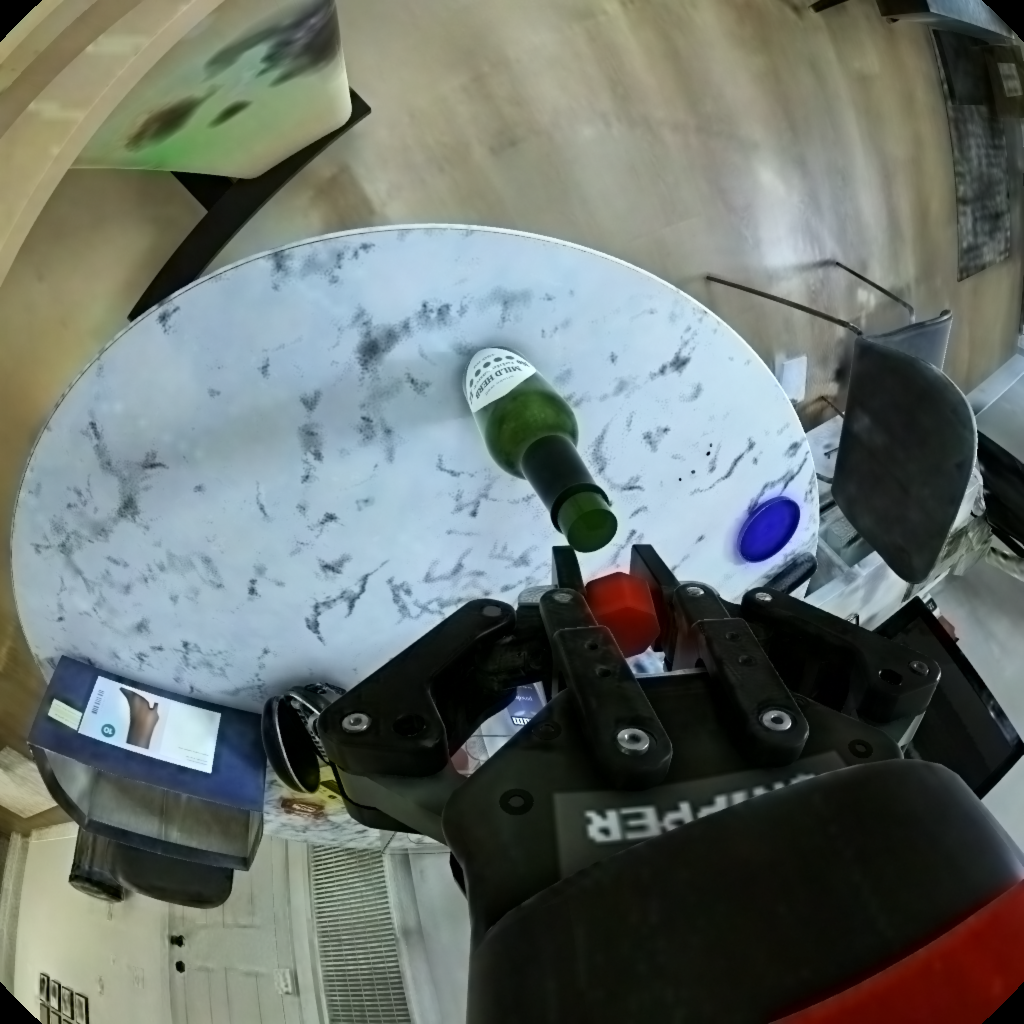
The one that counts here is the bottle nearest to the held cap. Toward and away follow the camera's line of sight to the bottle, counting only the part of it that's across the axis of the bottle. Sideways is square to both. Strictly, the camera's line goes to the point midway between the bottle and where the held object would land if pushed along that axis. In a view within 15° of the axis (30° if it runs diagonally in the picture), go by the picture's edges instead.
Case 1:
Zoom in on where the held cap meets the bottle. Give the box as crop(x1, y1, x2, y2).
crop(490, 470, 720, 700)
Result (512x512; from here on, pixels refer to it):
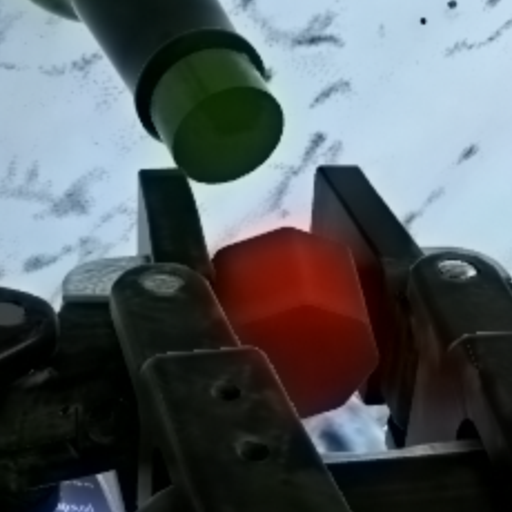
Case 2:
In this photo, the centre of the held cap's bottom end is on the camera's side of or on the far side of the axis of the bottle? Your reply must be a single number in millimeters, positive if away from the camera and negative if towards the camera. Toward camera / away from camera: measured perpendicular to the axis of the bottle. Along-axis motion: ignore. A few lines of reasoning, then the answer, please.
Leading end at [275, 294], bottle at [229, 136]
Gap along the axis ≈ 37.1 mm
Pushed straight on, it lands at [188, 137]
Its miss has a component of 20.3 px towards the camera
Scale that way ≈ 4.44 px/mm
Offset = 20.3 / 4.44 = 4.6 mm
So: -4.6
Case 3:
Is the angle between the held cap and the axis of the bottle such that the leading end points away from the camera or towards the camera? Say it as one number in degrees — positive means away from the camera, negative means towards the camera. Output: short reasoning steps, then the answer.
Leading end at [275, 294]
10 mm back along its center line: [287, 345]
If it were straight, that would be at [303, 345]
The difference has a component of 6.7 px towards the camera
At about 4.29 px/mm, that's 6.7 / 4.29 = 1.6 mm
Its tail end leans asin(1.6 / 10) = 9° that way, so its leading end points away from the camera
So: +9
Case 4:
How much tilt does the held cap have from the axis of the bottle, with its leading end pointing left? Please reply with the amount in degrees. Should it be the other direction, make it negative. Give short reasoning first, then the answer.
Leading end at [275, 294]
10 mm back along its center line: [287, 345]
If it were straight, that would be at [303, 345]
The difference has a component of 13.4 px left
At about 7.59 px/mm, that's 13.4 / 7.59 = 1.8 mm
Its tail end leans asin(1.8 / 10) = 10° that way, so its leading end points right
So: -10
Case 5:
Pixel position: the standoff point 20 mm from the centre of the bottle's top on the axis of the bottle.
[275, 213]
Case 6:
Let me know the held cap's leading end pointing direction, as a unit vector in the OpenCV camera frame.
[0.00, -0.53, 0.85]
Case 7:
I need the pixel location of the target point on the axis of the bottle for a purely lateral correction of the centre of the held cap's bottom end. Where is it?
[321, 290]
